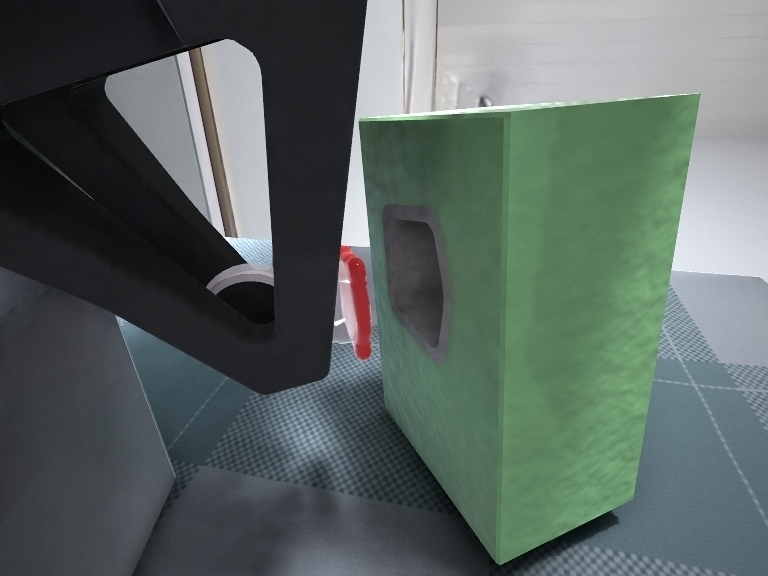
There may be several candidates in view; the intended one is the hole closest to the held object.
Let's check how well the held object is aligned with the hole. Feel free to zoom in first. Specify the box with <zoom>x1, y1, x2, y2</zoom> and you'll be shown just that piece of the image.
<zoom>210, 110, 500, 400</zoom>
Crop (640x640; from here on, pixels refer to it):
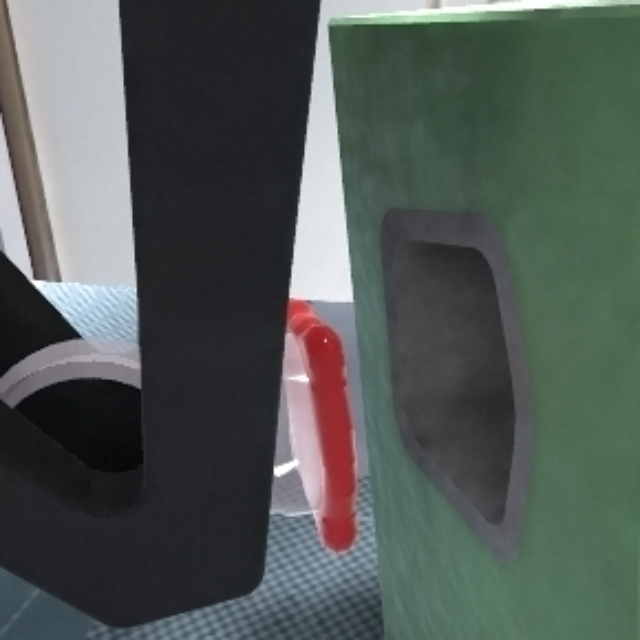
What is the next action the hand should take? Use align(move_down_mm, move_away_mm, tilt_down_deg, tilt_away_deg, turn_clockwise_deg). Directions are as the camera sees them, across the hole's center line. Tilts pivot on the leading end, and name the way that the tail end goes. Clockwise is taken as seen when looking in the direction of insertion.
align(-1.7, 0.8, 4, -7, 0)
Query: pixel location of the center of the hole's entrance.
[450, 371]
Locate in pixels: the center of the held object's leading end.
[336, 415]
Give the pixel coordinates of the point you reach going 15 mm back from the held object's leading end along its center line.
[174, 441]
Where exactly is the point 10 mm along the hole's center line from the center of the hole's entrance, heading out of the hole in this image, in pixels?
[356, 392]
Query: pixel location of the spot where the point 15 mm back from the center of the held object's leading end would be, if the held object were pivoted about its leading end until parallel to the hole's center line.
[178, 452]
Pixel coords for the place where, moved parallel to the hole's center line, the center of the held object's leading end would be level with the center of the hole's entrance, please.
[457, 387]
